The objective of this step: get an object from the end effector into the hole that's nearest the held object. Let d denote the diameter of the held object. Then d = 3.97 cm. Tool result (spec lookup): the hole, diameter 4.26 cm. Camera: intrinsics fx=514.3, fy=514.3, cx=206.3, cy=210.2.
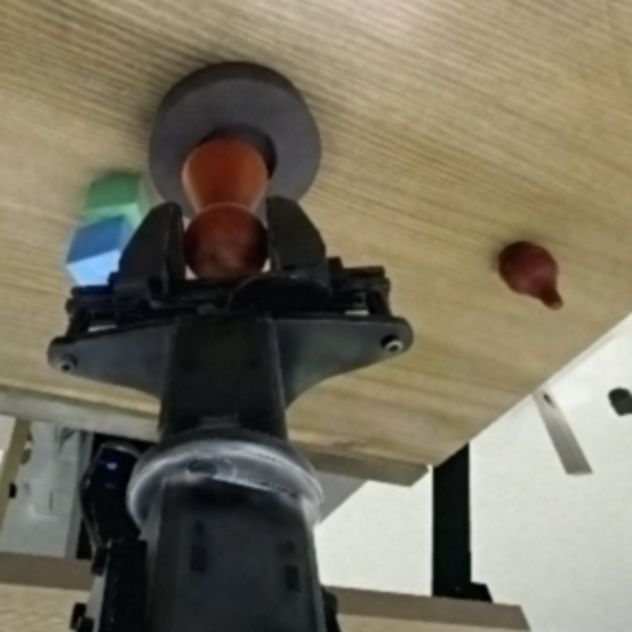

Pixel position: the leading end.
(224,177)

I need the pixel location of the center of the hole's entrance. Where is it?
(235,161)

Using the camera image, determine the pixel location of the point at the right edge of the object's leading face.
(267,171)

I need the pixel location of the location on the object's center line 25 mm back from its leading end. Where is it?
(225,203)

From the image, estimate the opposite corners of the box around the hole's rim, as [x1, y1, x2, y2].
[193, 123, 277, 196]

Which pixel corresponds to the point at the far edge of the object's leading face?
(230,213)

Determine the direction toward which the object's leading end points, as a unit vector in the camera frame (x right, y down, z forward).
[0.02, -0.51, 0.86]

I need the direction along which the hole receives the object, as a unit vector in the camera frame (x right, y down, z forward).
[-0.04, -0.59, 0.81]

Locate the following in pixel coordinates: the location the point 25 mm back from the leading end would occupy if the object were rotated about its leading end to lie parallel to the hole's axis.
(228,208)

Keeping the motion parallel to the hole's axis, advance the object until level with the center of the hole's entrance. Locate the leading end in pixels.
(222,155)

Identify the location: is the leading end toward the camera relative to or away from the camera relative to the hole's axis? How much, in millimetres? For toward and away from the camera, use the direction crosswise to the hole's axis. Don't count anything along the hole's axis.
4.9 mm toward

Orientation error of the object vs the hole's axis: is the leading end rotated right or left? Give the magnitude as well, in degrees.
3° right

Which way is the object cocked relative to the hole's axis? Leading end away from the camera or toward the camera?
Away

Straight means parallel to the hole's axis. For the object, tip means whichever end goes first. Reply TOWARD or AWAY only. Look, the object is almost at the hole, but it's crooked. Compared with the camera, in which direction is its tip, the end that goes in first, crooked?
AWAY

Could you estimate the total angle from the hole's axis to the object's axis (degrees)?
7
